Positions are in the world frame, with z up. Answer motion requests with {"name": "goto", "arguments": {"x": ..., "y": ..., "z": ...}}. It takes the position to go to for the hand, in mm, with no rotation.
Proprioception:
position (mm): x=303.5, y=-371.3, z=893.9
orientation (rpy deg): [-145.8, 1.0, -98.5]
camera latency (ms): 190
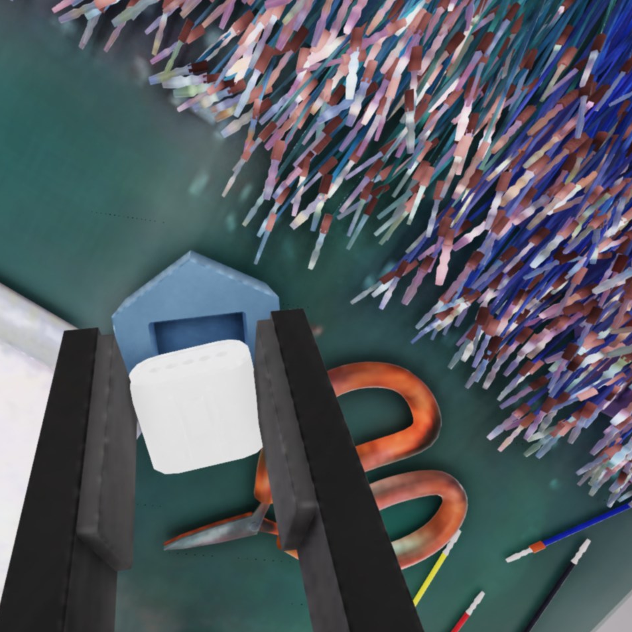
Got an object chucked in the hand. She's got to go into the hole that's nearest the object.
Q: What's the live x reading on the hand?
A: 303.5 mm

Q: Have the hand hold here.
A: {"name": "goto", "arguments": {"x": 303.5, "y": -371.3, "z": 893.9}}

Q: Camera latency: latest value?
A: 190 ms
